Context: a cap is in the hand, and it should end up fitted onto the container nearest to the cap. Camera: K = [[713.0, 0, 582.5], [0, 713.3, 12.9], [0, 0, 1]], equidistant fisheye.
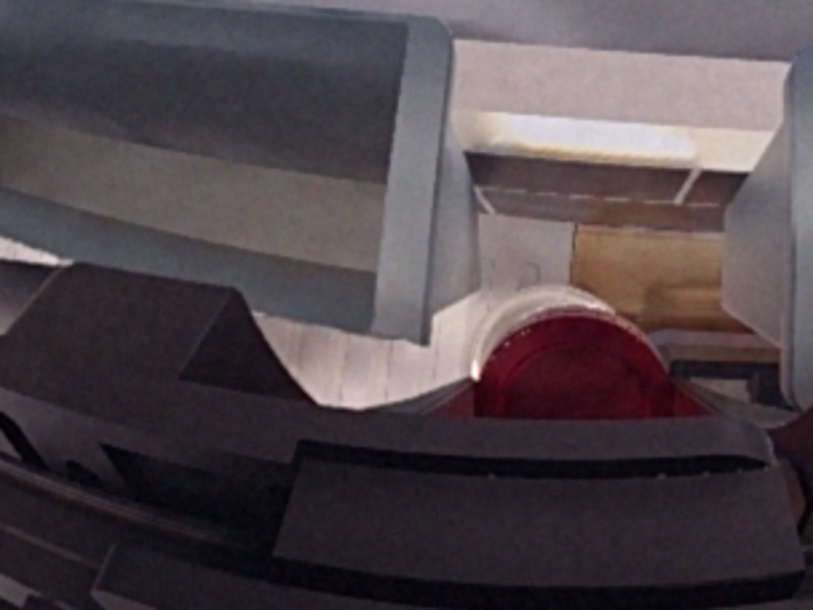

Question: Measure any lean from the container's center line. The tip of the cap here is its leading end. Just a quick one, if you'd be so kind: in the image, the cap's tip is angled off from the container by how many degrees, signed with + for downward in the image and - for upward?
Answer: -10°

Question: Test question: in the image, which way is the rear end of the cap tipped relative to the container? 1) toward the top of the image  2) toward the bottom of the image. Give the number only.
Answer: 2

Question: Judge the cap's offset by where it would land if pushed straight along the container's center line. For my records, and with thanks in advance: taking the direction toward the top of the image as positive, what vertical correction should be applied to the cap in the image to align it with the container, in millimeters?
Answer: +6.4 mm
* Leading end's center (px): [574, 395]
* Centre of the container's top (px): [546, 368]
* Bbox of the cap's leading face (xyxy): [480, 305, 668, 480]
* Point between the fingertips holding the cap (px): [570, 393]
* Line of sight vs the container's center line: 4°
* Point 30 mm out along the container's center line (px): [538, 373]
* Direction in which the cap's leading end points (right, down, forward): [0.00, 0.29, 0.96]

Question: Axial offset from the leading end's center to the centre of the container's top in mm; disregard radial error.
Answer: Hard to tell when looking along the axis: roughly 0 to 18 mm. A look from the side would help.
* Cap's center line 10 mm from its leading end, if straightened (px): [573, 398]
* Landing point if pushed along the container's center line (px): [574, 394]
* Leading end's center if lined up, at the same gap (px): [545, 369]
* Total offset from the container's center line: 9.3 mm
